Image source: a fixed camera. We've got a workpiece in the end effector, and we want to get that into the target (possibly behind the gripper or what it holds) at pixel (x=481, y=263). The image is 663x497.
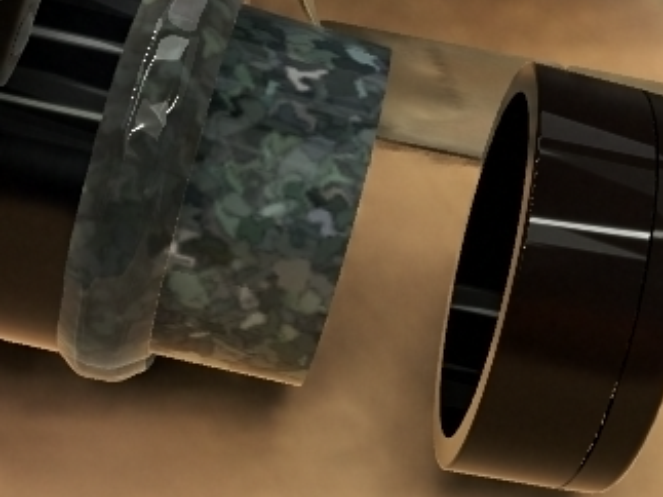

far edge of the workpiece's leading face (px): [334, 214]
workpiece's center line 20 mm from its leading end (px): [171, 170]
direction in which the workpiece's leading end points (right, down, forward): [0.93, 0.25, 0.28]
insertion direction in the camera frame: [0.94, 0.21, 0.26]
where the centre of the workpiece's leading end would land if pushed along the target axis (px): [483, 245]
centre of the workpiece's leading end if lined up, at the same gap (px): [340, 233]
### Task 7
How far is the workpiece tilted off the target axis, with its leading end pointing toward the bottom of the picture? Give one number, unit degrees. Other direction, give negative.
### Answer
2.6
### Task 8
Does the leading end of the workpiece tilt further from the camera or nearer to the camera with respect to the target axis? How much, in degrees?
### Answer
0.8° further
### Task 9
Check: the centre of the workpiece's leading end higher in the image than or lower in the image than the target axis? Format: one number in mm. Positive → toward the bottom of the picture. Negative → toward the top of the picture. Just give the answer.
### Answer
-2.2
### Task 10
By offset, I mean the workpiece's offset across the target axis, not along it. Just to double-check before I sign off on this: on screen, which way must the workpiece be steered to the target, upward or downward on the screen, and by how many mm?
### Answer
Downward, 2.2 mm
